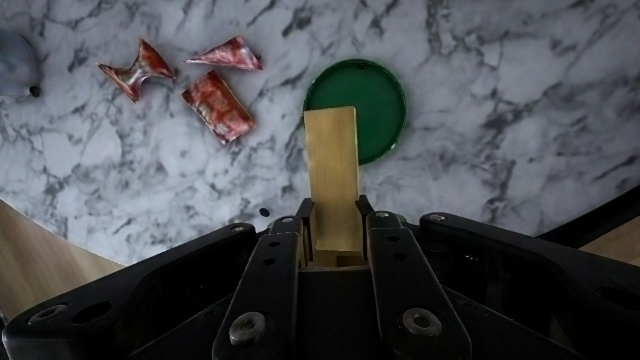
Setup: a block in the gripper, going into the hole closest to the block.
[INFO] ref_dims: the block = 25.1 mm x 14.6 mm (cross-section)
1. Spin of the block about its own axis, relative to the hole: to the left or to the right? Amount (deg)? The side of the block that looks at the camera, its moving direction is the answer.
5° left

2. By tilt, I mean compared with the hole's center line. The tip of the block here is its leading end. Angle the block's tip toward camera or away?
away

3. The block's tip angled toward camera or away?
toward

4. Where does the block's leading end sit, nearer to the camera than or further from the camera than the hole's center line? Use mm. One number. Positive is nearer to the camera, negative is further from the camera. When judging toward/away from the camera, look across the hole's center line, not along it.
+7.3

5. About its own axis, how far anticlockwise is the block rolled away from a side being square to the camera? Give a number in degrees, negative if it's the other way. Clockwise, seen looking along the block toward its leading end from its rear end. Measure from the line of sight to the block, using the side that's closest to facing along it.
-10
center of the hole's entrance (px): (355, 264)
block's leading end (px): (339, 244)
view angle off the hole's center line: 44°
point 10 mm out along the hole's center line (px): (355, 252)
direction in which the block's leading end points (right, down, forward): [0.08, 0.98, 0.19]
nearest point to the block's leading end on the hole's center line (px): (354, 235)
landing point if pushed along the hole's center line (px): (341, 273)
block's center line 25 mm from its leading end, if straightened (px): (336, 208)
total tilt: 14°
